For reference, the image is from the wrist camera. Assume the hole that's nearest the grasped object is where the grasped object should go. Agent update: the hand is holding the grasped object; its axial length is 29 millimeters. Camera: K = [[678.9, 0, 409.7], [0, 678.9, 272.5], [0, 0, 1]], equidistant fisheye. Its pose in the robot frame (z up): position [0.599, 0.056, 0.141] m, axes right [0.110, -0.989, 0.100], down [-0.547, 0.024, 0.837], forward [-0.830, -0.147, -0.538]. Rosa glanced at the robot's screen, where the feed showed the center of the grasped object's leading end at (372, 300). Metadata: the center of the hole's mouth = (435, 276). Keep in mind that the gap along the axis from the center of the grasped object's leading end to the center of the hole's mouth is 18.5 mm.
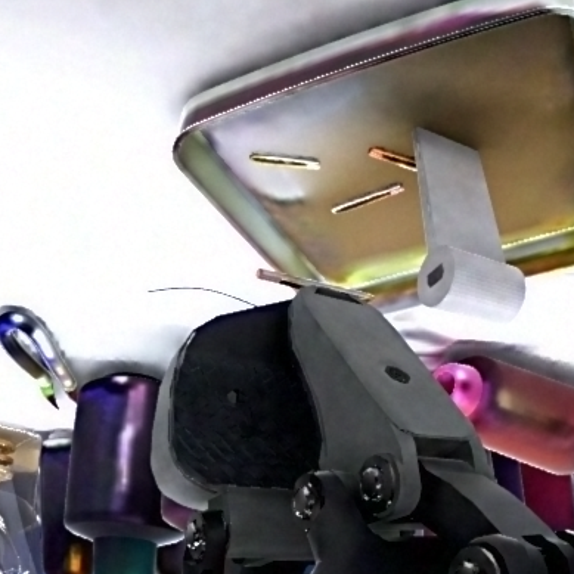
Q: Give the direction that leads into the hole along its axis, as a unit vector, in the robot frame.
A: [-0.46, -0.89, 0.00]

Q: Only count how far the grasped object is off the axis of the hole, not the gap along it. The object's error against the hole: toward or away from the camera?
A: Toward

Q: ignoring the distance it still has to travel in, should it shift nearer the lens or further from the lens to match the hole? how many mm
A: further from the lens, 6.2 mm

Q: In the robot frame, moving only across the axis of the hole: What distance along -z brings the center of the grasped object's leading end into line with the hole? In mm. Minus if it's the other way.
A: 11.1

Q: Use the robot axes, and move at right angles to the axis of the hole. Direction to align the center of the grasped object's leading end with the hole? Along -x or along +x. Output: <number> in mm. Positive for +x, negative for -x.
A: 0.6

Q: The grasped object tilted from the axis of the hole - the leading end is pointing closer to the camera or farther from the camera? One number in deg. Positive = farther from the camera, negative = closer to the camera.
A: 7

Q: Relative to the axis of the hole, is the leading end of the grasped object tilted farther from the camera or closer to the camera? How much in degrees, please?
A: 7° farther

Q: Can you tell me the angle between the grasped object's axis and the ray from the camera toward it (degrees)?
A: 55

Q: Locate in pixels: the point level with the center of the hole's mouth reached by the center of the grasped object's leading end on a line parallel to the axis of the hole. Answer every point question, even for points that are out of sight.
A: (439, 316)

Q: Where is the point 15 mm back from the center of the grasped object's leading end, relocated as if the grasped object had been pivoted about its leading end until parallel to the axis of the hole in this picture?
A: (312, 285)

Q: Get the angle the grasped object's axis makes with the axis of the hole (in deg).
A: 7
